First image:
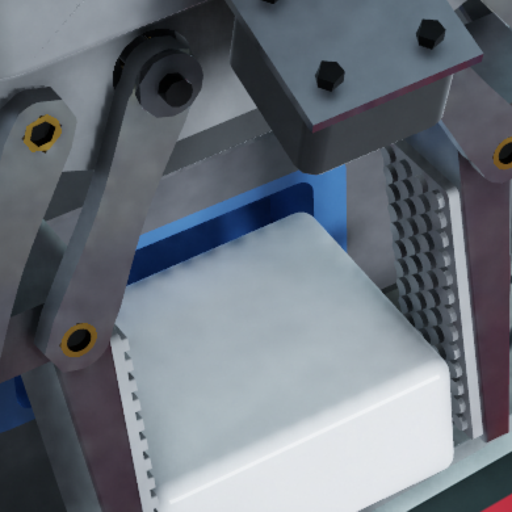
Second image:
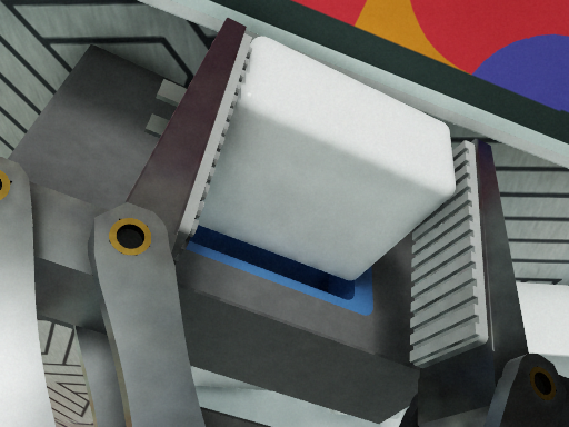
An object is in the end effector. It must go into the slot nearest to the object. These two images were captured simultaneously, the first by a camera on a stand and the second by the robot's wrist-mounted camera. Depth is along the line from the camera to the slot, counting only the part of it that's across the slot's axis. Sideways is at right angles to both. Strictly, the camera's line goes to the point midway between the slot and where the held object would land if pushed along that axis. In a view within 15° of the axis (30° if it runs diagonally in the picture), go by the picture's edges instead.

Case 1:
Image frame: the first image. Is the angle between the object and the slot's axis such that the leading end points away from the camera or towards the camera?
away
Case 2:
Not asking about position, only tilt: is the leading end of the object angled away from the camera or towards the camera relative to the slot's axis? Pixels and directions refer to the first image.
away
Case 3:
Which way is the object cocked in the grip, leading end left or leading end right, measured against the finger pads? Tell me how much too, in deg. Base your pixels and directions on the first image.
0 degrees
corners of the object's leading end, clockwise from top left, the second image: [197, 158], [355, 222], [352, 285], [176, 220]
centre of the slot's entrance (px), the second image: [269, 232]
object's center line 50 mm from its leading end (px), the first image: [311, 483]
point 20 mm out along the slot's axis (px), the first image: [218, 368]
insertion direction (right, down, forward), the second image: [-0.44, 0.61, 0.66]
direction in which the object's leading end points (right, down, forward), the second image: [-0.42, 0.54, 0.73]
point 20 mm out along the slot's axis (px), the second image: [299, 191]
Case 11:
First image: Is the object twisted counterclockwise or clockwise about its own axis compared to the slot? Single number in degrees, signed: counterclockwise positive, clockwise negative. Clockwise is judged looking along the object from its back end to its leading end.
0
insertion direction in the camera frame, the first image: [-0.51, -0.62, 0.60]
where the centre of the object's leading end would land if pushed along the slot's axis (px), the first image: [165, 306]
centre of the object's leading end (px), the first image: [171, 314]
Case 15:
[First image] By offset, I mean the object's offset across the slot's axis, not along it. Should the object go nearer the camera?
Yes
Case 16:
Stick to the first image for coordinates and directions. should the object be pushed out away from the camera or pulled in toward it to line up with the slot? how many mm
pulled in toward the camera, 2.7 mm
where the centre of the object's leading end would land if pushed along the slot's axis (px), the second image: [271, 225]
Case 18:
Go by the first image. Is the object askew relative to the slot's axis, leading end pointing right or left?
left
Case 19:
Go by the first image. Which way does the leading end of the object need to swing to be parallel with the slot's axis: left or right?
right
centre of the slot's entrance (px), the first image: [166, 295]
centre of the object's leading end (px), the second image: [274, 221]
